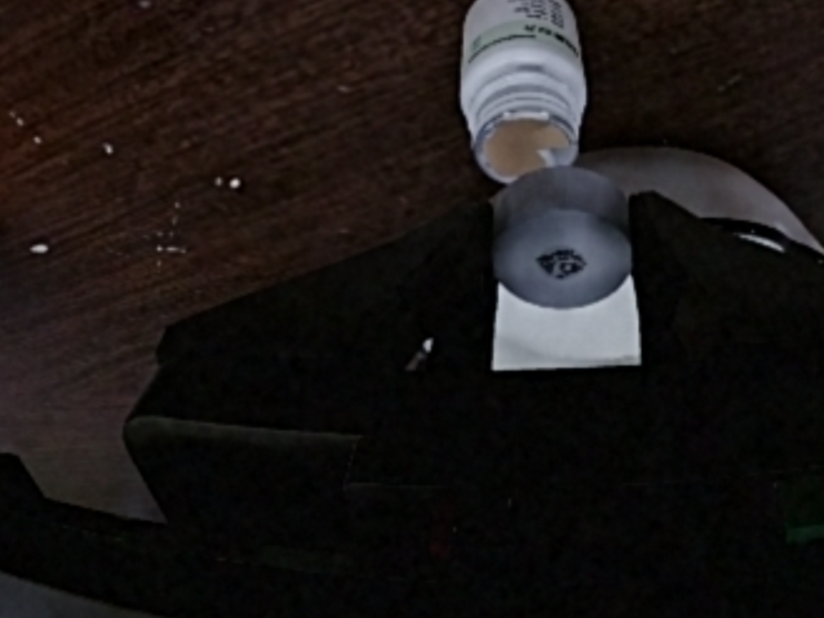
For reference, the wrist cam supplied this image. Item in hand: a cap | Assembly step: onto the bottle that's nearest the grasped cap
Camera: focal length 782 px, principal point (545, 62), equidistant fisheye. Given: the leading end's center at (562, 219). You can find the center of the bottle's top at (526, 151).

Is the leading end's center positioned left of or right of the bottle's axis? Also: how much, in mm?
right, 6 mm
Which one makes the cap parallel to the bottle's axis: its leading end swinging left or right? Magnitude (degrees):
left, 4°
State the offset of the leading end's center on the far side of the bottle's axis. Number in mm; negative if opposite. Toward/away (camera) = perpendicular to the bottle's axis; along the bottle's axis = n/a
-5
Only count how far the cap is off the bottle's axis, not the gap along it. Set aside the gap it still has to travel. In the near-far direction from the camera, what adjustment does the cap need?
Move it farther from the camera.
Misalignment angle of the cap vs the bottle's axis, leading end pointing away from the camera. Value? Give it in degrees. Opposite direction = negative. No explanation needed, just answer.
7
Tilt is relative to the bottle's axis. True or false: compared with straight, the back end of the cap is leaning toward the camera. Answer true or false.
true
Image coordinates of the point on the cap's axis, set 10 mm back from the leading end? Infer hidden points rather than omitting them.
(561, 256)
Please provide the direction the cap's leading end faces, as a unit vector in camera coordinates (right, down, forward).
[0.02, -0.50, 0.87]
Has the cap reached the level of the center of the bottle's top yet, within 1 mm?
no
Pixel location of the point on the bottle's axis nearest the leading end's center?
(531, 240)
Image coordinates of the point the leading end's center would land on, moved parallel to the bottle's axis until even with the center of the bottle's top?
(553, 130)
